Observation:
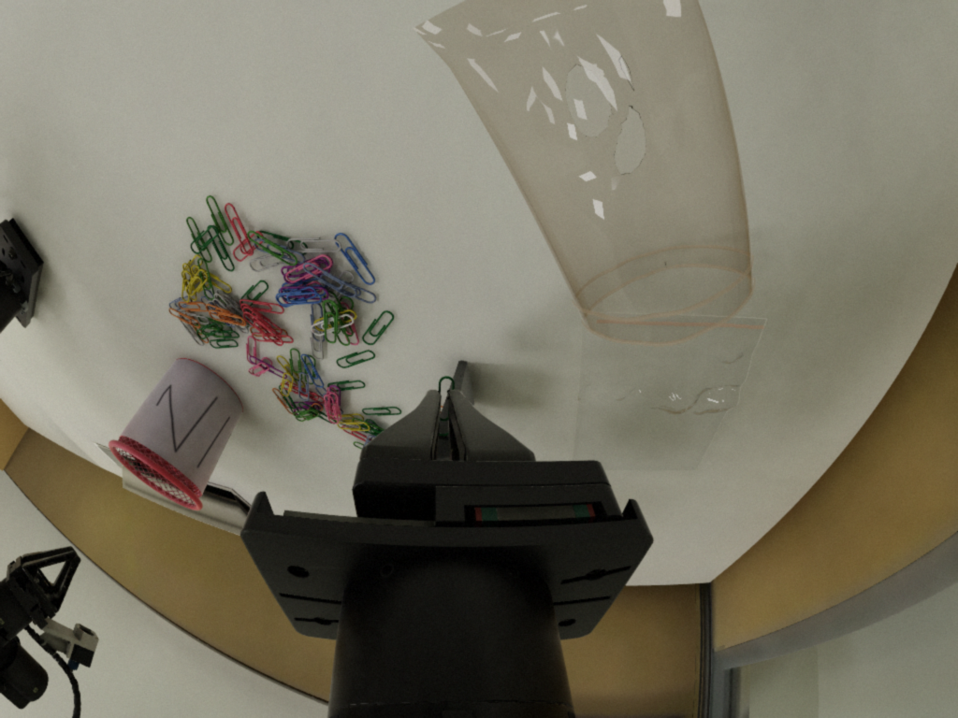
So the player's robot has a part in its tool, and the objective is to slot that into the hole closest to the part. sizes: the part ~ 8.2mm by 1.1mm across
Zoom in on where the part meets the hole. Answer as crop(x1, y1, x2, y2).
crop(380, 370, 480, 470)
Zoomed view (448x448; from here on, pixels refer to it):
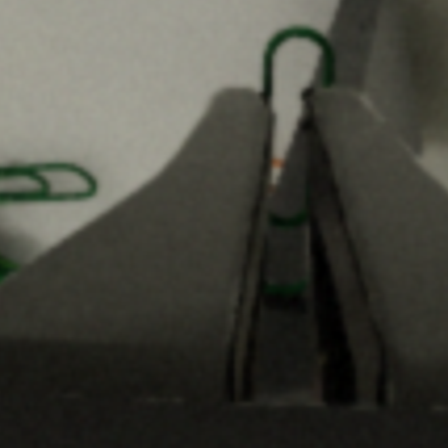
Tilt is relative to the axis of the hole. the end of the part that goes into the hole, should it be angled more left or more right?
right
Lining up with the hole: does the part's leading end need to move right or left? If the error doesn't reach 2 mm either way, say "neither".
neither
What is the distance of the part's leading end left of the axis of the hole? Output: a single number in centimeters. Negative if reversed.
-0.1
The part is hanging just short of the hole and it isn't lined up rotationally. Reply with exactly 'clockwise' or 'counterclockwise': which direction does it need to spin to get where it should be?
clockwise
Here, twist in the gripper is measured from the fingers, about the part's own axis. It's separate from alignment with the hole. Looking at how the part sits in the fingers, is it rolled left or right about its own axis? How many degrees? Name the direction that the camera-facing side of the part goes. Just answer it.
1 degree left
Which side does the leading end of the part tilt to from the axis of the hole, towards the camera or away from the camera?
Towards
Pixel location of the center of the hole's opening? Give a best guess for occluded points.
(274, 300)
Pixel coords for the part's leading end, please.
(282, 294)
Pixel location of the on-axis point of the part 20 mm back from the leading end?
(289, 128)
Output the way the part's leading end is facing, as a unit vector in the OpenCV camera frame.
[-0.08, 0.92, 0.39]
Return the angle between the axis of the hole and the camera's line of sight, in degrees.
36
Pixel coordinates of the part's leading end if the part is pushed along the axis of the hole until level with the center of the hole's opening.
(283, 296)
